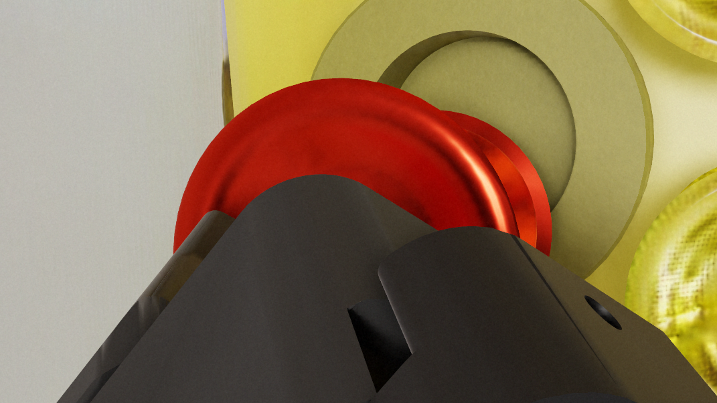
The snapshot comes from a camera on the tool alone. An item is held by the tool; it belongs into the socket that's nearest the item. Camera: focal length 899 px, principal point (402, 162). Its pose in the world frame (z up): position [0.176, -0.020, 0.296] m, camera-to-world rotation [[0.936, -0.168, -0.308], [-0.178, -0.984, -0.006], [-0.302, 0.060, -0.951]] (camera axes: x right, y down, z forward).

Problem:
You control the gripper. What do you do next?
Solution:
Move the item 2 mm right and 23 mm up in the image. Then slide it straight in.
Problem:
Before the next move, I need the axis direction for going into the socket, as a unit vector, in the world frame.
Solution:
[0.00, 0.00, -1.00]
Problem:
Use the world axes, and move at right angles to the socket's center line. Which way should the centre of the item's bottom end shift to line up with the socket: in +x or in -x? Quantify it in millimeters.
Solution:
+x, 6 mm
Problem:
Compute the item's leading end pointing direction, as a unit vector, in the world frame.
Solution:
[-0.02, -0.03, -1.00]
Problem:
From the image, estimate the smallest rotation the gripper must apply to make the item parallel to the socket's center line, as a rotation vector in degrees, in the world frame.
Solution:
[2, -1, 0]
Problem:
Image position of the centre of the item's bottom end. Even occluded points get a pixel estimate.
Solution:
(435, 227)
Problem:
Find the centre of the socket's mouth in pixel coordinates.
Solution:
(464, 141)
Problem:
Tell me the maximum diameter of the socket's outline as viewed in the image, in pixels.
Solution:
221 px
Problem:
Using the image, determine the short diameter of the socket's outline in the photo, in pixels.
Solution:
213 px
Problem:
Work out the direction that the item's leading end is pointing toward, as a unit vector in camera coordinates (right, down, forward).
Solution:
[0.29, -0.03, 0.96]
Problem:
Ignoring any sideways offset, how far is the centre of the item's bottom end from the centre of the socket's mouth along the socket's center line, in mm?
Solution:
Unclear from nearly end-on: probably 6 to 34 mm. A look from the side would settle it.
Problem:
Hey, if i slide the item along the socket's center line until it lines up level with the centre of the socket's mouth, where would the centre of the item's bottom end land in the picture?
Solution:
(458, 216)
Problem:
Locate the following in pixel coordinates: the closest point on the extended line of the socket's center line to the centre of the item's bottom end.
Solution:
(441, 145)
